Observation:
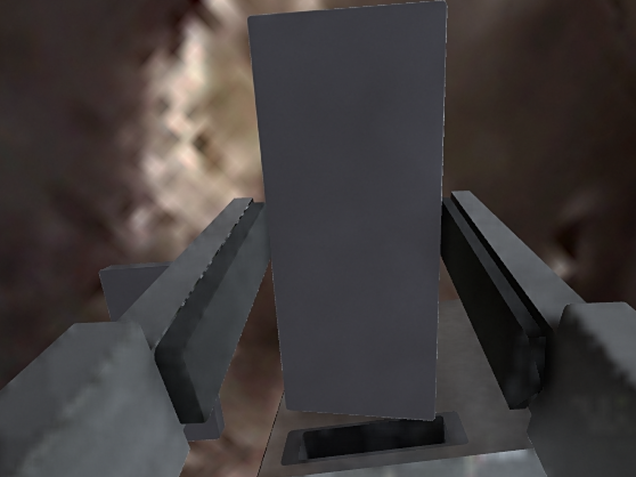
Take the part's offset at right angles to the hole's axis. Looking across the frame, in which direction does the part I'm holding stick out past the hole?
To the left.
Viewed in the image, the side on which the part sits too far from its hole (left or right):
Left
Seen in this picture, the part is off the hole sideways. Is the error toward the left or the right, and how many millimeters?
Toward the left, 2.2 mm
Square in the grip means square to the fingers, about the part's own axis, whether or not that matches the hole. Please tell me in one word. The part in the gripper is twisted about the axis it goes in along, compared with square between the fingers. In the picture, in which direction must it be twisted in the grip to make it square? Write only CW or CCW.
CCW
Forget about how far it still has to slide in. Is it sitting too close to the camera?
No
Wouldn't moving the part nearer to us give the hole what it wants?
Yes
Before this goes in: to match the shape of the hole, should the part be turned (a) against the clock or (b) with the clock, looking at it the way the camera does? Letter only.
a
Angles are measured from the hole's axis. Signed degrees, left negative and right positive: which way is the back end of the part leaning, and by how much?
+5°
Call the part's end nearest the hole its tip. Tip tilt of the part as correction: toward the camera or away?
As correction, the tip should be tilted 2° toward the camera.
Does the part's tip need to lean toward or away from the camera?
It needs to lean toward the camera.
